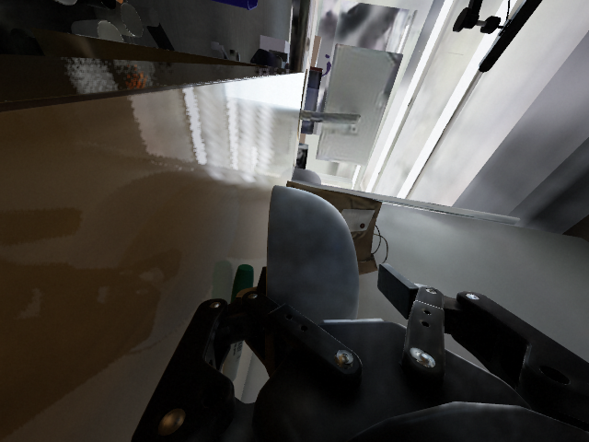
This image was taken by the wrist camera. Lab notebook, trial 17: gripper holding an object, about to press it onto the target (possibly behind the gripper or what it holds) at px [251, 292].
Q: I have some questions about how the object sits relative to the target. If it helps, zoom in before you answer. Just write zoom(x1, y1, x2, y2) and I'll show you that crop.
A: zoom(120, 112, 450, 442)
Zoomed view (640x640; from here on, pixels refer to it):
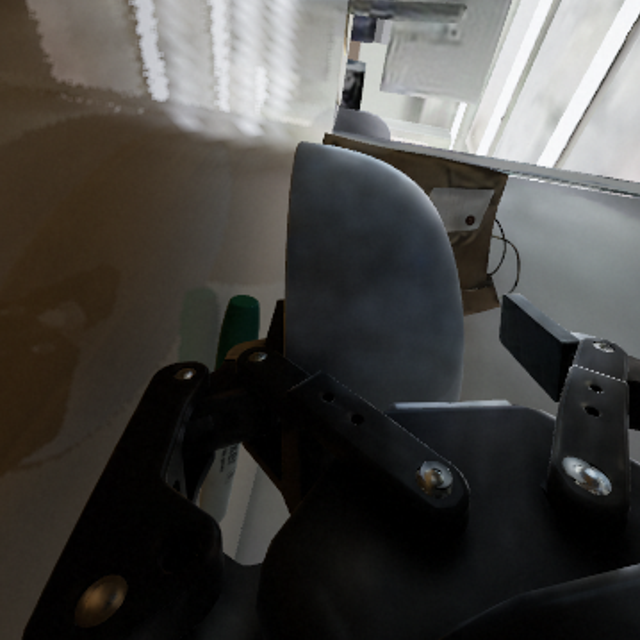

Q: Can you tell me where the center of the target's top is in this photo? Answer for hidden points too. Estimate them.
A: (255, 349)

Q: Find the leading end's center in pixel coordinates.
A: (303, 309)

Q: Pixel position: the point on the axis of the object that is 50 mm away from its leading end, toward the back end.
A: (396, 307)

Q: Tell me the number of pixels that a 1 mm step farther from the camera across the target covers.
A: 0.3

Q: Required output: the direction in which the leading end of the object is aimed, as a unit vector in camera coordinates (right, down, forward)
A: [-1.00, 0.01, -0.03]

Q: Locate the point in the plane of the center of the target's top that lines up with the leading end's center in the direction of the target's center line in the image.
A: (264, 301)

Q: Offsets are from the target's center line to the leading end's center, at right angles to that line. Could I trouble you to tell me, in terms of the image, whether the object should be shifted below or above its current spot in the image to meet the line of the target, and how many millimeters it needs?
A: Below, 24.3 mm

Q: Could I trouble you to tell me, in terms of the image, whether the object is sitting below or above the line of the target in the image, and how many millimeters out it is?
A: Above, 24.3 mm

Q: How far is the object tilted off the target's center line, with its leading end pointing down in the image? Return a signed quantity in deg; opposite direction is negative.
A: 11
